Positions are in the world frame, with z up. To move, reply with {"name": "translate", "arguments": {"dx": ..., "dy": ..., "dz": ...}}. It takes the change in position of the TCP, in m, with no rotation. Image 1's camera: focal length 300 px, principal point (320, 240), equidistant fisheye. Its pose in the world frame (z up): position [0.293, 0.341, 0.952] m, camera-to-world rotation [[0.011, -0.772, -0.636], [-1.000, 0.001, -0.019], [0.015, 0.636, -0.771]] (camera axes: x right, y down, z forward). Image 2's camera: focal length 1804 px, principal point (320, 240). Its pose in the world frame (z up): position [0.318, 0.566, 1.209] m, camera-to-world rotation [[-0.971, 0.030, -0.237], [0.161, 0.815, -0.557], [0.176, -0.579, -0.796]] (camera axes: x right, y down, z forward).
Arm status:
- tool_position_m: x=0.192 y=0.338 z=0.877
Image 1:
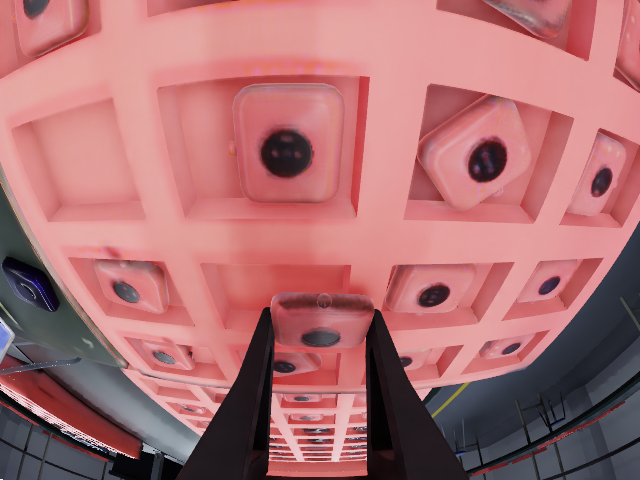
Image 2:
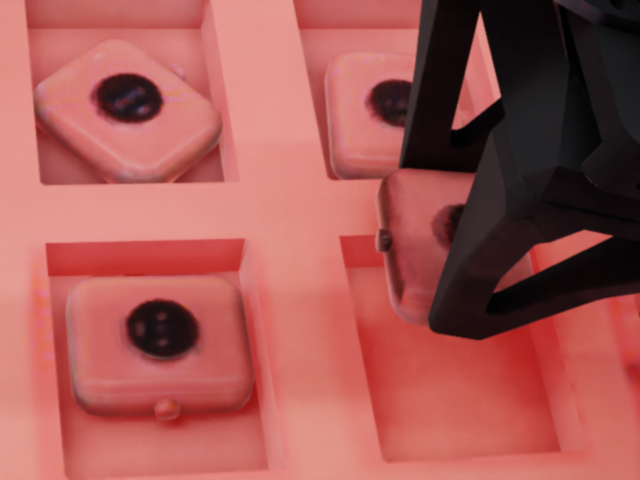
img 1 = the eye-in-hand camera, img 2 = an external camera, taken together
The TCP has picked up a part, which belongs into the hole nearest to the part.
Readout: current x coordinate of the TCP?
0.192 m
